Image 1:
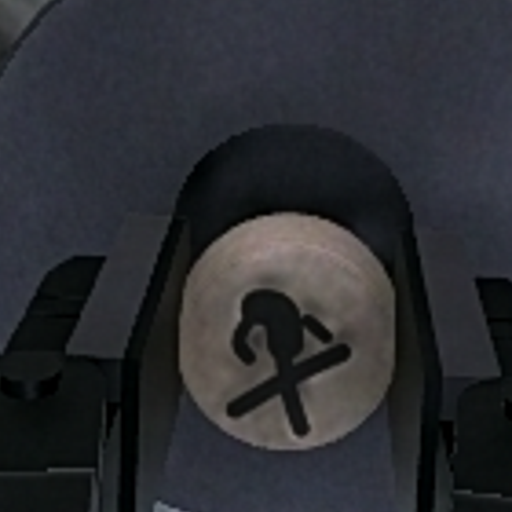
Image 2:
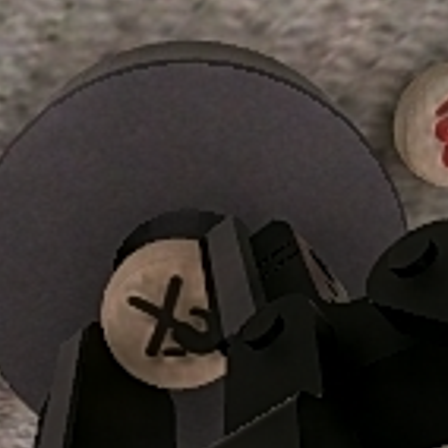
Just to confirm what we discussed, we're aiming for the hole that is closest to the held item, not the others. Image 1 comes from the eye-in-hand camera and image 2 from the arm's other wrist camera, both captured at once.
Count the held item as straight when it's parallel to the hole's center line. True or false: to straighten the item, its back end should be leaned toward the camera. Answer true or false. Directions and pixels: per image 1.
false

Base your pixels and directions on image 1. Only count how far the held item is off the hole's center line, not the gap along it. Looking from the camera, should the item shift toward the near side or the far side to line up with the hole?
Near side
